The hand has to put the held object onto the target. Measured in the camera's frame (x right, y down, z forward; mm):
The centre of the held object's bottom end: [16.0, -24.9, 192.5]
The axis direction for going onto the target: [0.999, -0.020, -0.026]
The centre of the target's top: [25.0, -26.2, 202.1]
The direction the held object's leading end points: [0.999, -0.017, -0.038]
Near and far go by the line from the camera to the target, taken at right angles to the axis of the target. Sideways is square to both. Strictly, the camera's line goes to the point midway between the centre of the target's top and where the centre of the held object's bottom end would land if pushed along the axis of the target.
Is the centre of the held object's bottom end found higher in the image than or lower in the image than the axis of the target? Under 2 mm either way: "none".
none
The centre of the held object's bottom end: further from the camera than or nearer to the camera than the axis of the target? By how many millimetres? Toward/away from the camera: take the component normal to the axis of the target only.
9.9 mm nearer
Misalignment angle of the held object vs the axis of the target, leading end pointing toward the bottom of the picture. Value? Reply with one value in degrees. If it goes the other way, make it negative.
0
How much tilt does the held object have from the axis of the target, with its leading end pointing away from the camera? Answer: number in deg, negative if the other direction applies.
-1
